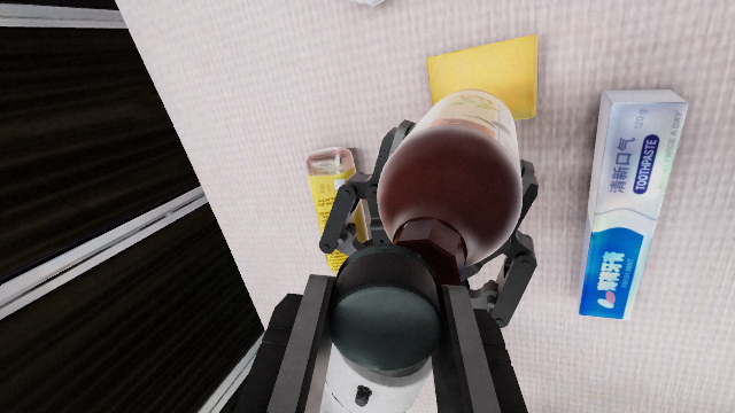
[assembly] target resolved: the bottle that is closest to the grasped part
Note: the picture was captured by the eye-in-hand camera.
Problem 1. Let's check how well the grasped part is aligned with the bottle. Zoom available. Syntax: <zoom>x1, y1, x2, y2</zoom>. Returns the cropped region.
<zoom>290, 180, 490, 380</zoom>
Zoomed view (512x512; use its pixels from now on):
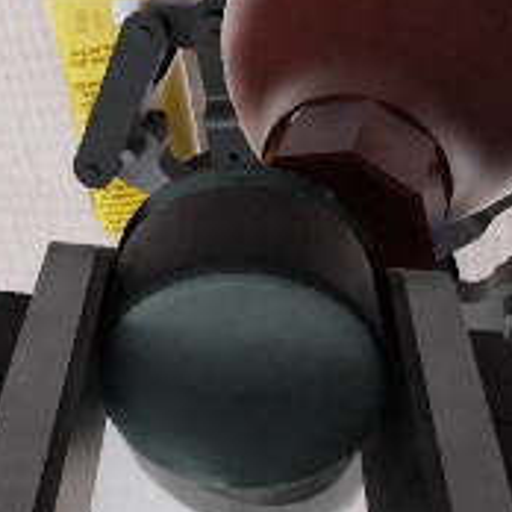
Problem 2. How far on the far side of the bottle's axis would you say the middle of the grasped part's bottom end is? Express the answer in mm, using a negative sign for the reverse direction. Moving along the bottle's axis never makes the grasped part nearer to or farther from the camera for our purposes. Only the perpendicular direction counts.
4
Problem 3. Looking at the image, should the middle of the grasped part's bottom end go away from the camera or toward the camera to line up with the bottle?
toward
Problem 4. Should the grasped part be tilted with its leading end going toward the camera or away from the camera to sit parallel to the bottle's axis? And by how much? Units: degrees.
7° toward
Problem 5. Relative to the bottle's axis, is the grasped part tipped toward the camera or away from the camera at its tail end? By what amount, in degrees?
7° toward
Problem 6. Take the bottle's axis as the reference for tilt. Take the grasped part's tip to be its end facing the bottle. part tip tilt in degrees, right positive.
-14
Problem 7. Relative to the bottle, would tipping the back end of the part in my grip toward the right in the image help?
No
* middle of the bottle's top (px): [334, 234]
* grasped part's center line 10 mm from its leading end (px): [242, 335]
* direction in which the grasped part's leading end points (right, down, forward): [0.06, -0.41, 0.91]
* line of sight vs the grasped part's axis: 38°
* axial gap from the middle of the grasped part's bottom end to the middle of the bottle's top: 8 mm
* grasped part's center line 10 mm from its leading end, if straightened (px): [217, 336]
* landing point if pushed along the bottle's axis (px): [261, 233]
